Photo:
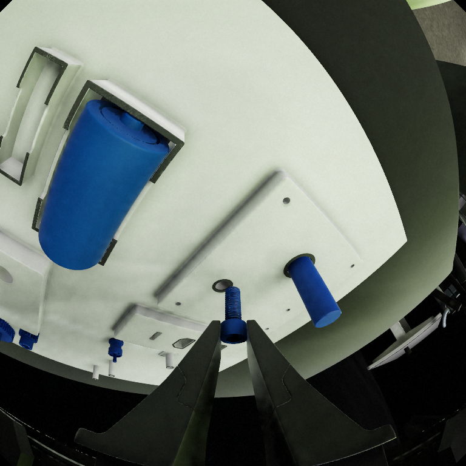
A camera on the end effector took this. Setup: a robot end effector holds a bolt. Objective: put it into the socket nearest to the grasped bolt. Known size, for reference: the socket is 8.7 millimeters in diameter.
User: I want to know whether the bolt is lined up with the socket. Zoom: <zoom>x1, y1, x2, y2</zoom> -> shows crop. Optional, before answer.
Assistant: <zoom>200, 230, 310, 340</zoom>
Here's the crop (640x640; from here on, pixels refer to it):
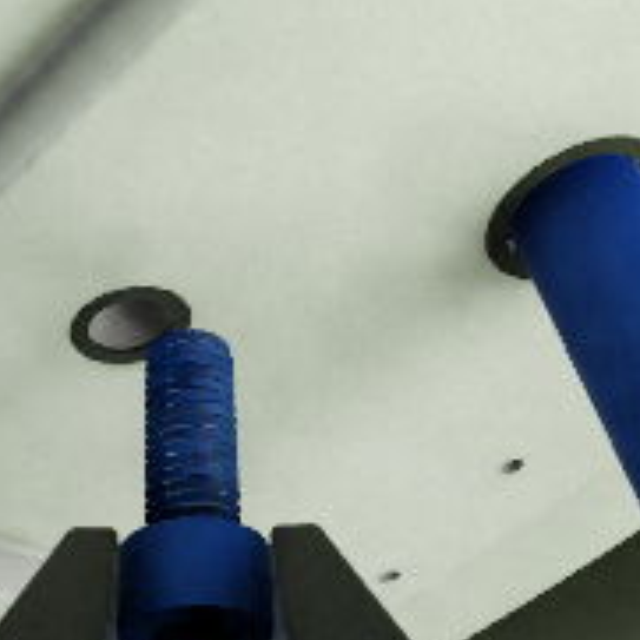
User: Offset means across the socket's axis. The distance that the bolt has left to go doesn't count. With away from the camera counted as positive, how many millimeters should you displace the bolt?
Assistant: 8.4 mm
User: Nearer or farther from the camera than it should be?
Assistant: nearer
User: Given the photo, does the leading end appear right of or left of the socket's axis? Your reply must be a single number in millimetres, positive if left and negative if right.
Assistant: -4.9
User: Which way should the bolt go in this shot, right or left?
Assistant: It should go left.
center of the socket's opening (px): (130, 326)
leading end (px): (189, 355)
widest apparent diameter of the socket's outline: 86 px
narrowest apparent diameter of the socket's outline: 52 px
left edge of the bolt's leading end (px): (145, 359)
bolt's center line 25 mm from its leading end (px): (195, 600)
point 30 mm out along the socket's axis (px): (188, 583)
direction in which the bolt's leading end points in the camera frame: [-0.02, -0.63, 0.78]
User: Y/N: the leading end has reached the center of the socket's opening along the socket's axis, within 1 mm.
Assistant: no
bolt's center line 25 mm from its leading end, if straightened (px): (250, 593)
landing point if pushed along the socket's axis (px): (166, 264)
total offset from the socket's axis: 9.7 mm
